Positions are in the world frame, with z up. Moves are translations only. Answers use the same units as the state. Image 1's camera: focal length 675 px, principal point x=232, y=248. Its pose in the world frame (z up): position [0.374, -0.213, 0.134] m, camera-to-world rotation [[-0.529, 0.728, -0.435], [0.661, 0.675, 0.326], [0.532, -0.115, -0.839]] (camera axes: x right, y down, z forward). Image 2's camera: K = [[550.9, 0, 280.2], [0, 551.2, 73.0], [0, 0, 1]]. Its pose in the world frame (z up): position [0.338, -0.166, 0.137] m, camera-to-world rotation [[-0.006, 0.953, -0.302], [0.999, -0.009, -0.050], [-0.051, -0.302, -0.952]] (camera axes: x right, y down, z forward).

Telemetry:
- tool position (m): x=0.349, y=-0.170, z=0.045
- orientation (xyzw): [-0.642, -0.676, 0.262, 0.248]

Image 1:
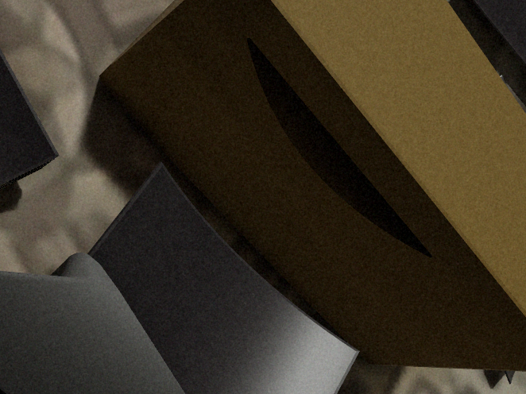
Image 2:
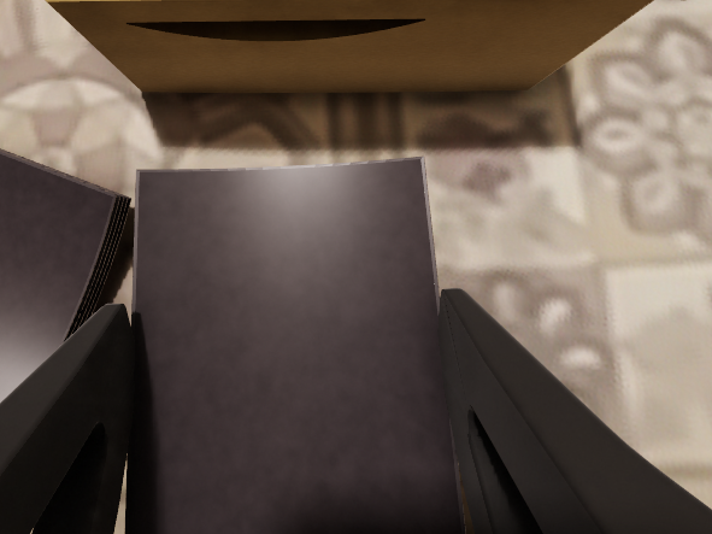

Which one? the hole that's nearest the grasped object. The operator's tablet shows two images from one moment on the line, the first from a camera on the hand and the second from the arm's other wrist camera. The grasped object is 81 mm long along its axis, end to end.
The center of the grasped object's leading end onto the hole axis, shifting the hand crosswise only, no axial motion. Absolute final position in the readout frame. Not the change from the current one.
x=0.349, y=-0.171, z=0.047

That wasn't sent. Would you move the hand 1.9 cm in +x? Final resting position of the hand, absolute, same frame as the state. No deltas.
x=0.368, y=-0.170, z=0.045
